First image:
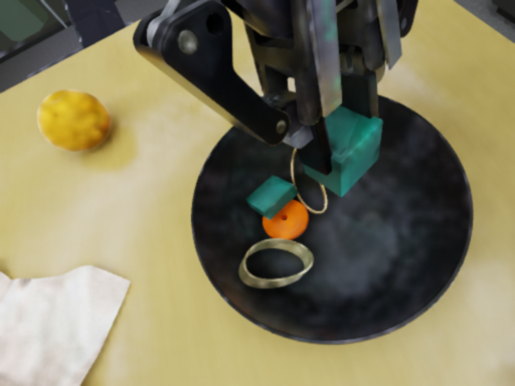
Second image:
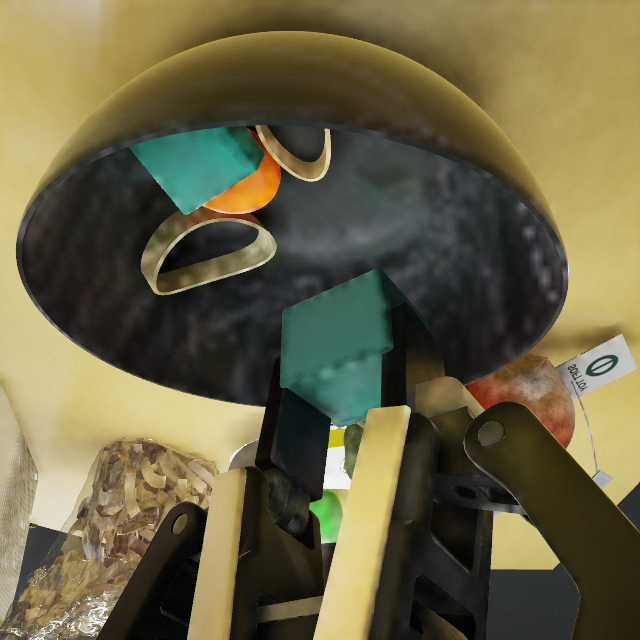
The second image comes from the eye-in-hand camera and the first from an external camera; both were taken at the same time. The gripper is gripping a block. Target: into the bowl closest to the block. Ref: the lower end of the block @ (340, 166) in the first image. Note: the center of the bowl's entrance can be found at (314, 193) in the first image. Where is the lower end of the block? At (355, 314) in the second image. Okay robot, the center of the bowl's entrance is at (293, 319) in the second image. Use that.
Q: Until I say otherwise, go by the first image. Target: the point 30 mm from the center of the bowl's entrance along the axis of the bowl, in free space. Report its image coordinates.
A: (310, 170)
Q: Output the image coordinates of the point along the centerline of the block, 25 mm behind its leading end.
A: (339, 139)
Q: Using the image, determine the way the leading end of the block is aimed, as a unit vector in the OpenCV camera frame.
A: [0.27, 0.53, 0.81]
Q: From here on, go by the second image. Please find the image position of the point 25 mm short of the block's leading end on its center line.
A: (355, 383)
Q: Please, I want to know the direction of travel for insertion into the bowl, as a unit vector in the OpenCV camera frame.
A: [0.03, -0.87, 0.49]
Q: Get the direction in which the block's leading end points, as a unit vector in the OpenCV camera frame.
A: [0.03, -0.80, 0.60]
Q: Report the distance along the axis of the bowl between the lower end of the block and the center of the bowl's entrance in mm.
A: 4.2 mm
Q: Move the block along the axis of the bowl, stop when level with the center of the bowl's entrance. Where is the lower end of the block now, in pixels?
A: (355, 302)
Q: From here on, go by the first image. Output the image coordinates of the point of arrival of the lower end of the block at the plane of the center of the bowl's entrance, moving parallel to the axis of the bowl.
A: (340, 169)
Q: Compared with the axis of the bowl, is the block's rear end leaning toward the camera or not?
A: no
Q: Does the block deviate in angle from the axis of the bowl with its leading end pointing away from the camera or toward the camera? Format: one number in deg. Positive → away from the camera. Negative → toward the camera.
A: -8
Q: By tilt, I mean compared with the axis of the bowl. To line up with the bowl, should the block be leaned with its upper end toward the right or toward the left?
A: Its upper end should be leaned toward the right.
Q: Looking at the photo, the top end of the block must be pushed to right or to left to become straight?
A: right
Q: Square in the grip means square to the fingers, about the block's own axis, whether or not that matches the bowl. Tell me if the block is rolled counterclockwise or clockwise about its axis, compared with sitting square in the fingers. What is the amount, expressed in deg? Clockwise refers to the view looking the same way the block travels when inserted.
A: counterclockwise, 1°
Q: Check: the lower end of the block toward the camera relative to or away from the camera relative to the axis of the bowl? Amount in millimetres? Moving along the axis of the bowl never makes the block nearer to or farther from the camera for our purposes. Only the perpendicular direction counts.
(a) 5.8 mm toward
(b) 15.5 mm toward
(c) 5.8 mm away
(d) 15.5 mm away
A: d
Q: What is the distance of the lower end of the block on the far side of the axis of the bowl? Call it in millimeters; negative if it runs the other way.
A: 15.5
